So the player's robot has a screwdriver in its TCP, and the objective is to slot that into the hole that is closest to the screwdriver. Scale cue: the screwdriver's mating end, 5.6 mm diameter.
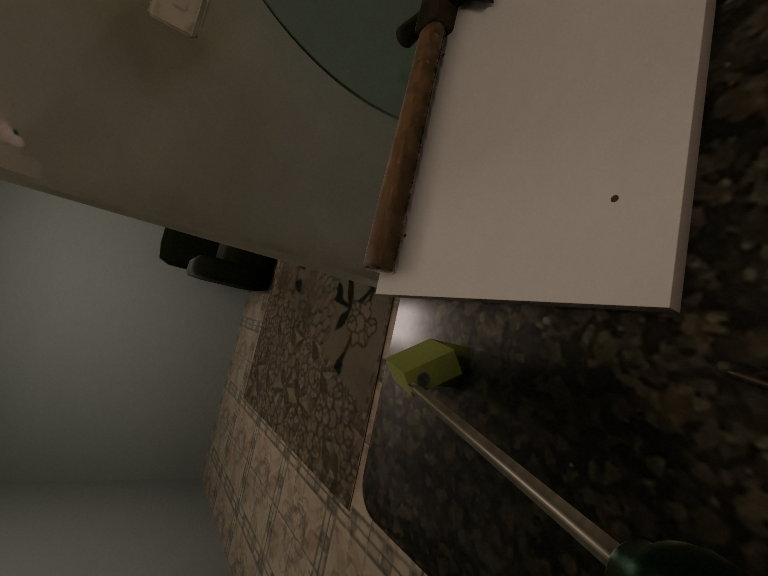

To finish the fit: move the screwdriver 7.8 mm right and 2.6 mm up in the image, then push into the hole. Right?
Yes. It's already straight, so go ahead.
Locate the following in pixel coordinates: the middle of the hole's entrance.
(423, 379)
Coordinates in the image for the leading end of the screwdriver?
(411, 385)
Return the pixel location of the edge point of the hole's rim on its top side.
(423, 373)
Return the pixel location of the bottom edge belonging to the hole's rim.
(423, 385)
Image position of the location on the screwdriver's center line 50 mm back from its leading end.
(449, 417)
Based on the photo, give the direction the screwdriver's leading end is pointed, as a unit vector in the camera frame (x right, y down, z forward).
[-0.26, -0.03, 0.96]
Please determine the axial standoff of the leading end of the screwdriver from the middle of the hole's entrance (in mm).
0.8 mm
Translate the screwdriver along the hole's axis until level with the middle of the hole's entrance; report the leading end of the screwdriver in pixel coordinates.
(410, 384)
